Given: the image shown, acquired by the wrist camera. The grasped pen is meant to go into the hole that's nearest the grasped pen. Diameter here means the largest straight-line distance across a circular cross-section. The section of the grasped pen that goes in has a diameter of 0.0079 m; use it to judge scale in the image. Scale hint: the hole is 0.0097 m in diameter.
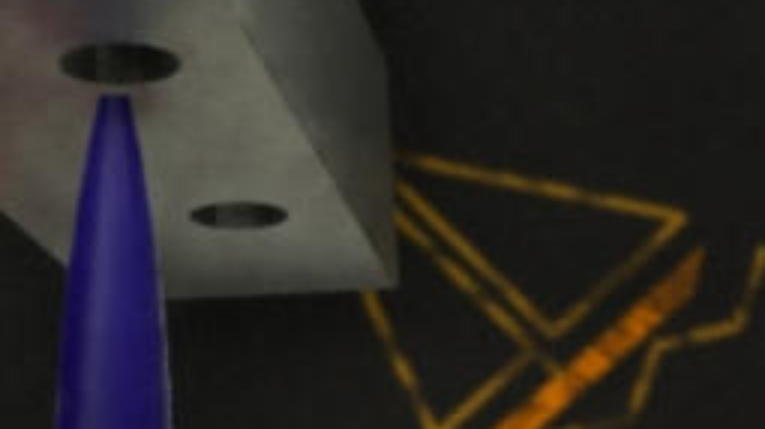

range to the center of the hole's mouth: 16.2 cm
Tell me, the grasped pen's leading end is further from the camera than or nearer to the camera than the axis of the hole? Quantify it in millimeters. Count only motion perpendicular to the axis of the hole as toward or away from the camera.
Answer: 3.6 mm further
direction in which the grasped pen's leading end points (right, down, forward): [0.02, -0.99, 0.17]
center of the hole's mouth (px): [120, 64]
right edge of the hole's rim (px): [181, 64]
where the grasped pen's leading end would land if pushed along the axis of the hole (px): [114, 79]
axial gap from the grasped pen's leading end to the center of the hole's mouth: 1.4 mm
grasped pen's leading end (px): [114, 95]
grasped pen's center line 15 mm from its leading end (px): [113, 284]
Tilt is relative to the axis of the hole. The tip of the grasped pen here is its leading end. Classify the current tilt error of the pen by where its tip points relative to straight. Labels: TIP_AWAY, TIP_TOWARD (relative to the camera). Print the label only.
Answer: TIP_TOWARD
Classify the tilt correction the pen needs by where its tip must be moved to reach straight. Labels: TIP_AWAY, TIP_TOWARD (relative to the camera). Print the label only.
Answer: TIP_AWAY
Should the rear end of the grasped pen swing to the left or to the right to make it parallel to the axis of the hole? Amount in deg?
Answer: 0°
